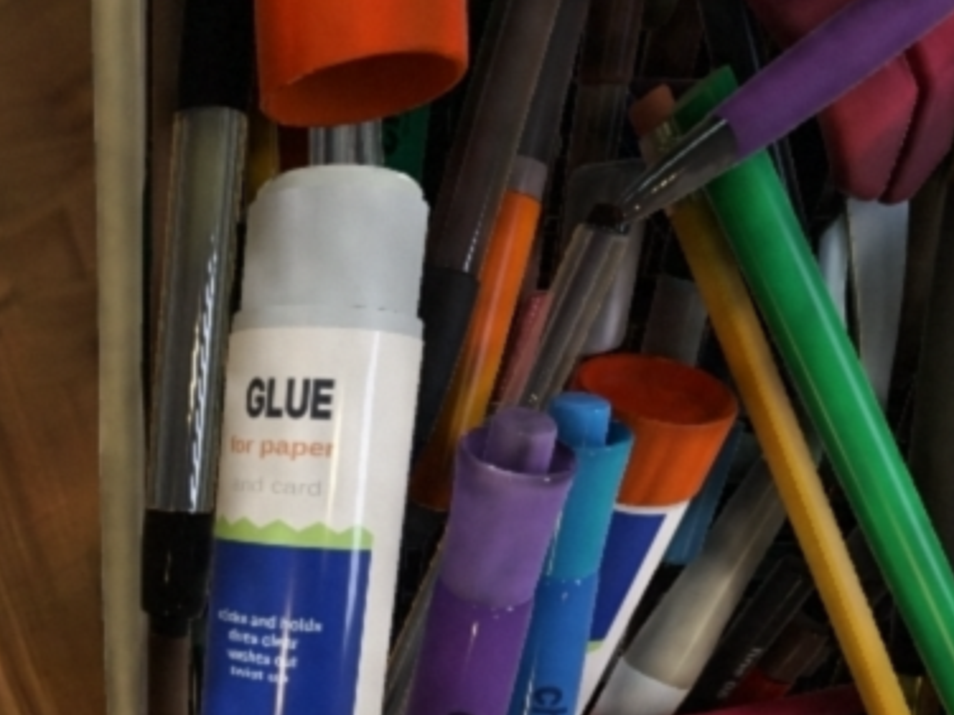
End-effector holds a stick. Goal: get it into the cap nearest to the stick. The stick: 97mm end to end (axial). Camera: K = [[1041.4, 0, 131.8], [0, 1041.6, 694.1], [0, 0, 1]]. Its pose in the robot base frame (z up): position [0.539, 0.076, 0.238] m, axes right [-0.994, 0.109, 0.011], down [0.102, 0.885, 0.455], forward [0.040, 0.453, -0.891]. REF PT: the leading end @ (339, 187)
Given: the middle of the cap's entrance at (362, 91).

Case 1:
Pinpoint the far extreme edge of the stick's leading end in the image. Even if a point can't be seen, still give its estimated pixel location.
(341, 211)

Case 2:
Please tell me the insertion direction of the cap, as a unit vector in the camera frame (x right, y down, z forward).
[-0.11, -0.98, -0.19]

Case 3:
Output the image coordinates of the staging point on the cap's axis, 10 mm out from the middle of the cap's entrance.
(367, 170)

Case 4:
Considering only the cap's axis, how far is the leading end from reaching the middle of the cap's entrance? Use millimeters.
12.4 mm

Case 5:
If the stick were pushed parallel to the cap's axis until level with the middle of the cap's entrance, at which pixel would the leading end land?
(332, 88)

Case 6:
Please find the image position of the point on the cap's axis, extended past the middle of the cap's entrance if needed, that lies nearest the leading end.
(368, 188)

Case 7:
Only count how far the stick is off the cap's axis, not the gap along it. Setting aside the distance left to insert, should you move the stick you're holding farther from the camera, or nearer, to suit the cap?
Farther

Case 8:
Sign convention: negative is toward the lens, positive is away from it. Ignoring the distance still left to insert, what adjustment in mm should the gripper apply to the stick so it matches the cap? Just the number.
3.4

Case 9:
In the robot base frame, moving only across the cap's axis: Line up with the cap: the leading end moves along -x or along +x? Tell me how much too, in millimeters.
4.5 mm -x

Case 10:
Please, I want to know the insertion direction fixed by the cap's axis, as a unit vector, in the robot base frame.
[0.00, -0.96, -0.28]

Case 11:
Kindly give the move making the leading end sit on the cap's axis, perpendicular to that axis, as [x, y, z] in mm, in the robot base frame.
[-4.5, 0.7, -2.5]

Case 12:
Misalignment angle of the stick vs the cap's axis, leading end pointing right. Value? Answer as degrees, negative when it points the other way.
9

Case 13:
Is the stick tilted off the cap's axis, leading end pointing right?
Yes

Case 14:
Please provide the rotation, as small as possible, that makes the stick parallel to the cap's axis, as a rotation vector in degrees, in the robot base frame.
[-1, -3, 9]

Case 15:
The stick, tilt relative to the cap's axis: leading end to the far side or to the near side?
Far side

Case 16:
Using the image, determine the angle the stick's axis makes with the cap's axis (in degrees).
9
